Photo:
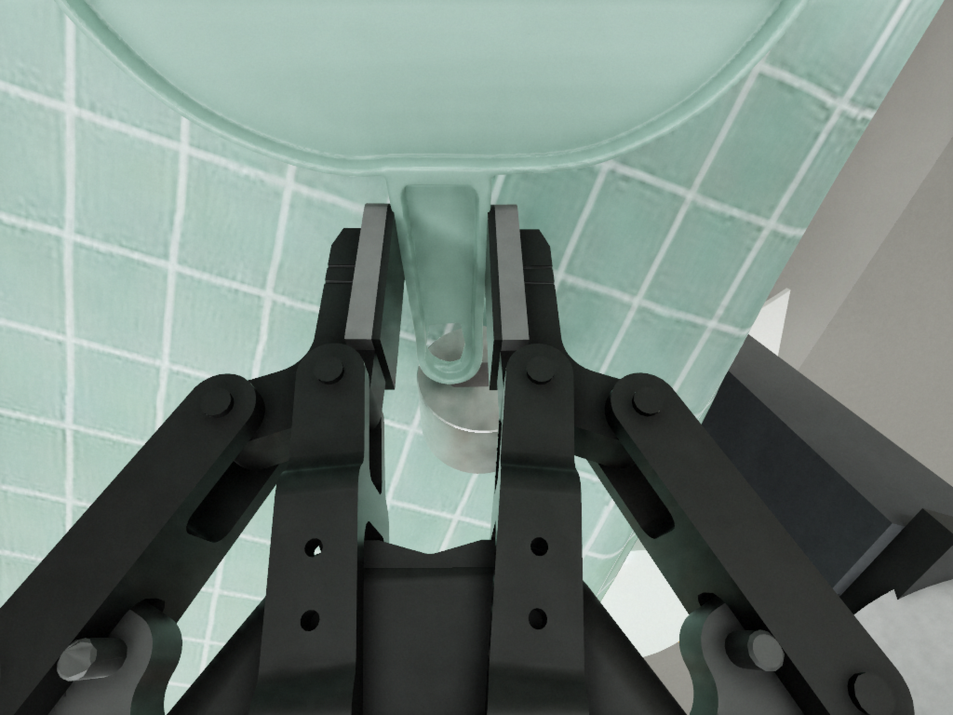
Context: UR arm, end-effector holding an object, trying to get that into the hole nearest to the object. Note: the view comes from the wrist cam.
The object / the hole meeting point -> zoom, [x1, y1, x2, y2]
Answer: [290, 190, 540, 440]
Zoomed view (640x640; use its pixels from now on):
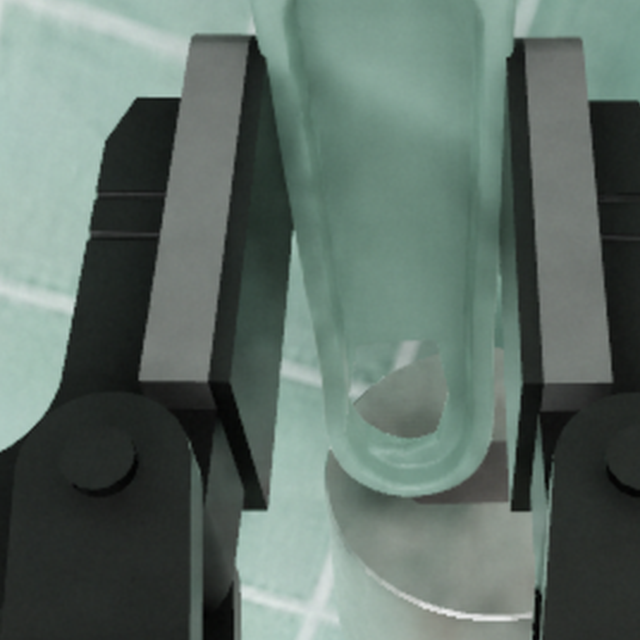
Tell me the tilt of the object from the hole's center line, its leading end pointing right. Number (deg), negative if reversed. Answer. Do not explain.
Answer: 2
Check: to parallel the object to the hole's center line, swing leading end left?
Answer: yes
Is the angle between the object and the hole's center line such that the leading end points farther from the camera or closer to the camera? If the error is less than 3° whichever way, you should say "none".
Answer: none
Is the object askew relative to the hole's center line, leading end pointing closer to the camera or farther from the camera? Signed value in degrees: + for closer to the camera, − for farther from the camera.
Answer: -1
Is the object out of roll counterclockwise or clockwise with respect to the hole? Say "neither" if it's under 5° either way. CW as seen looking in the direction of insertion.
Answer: neither
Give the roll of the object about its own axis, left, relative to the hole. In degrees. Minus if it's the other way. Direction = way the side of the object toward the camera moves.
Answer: 1
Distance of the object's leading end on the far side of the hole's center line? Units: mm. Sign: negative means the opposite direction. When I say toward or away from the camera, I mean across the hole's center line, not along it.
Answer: -1
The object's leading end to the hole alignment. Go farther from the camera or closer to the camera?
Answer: farther
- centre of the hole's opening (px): (491, 471)
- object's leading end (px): (411, 474)
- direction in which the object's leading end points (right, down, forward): [-0.01, 0.58, 0.81]
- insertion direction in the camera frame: [-0.04, 0.60, 0.80]
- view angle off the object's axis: 34°
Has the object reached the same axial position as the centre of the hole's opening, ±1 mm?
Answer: yes
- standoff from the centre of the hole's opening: 1 mm
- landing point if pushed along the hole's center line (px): (411, 476)
